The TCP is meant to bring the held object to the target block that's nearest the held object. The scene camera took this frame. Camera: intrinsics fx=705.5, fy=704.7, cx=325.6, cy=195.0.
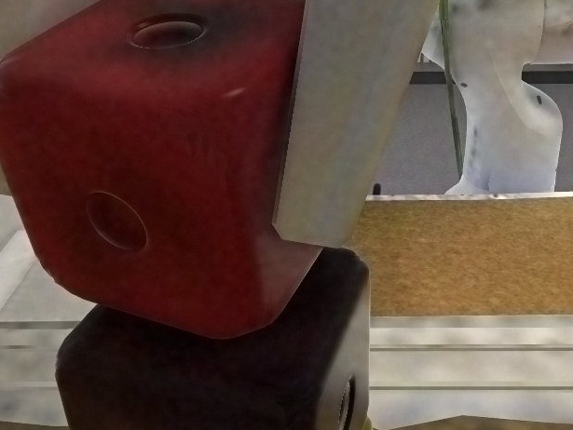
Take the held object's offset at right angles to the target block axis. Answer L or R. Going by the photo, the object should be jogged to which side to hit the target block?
R
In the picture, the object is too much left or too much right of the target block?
Too much left
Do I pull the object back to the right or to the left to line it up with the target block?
right
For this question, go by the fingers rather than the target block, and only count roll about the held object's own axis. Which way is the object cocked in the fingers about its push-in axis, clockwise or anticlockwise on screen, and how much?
clockwise, 6.2°
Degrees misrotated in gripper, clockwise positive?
+6.2°
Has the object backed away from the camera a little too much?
Yes
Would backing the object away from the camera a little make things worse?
Yes
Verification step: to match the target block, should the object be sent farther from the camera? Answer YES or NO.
NO
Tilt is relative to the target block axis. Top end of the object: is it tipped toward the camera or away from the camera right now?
toward
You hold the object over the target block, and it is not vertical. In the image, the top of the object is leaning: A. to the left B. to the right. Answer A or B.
A
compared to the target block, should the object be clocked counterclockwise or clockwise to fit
counterclockwise
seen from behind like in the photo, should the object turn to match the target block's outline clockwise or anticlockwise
anticlockwise
